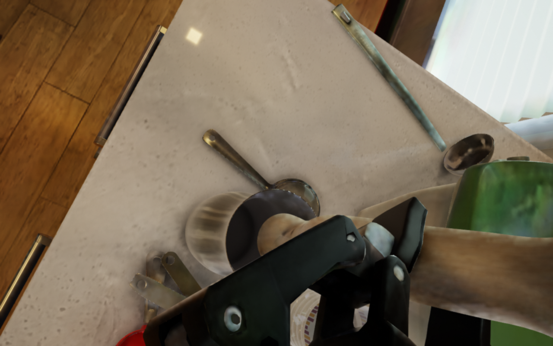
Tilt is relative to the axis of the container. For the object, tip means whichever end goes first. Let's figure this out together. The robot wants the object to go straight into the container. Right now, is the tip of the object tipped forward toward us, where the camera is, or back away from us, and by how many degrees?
Back away from us, 6 degrees.
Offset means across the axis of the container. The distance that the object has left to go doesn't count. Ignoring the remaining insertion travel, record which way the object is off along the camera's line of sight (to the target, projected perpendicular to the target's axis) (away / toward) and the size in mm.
Away, 4.9 mm
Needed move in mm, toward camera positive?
4.9 mm
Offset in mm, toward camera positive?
-4.9 mm
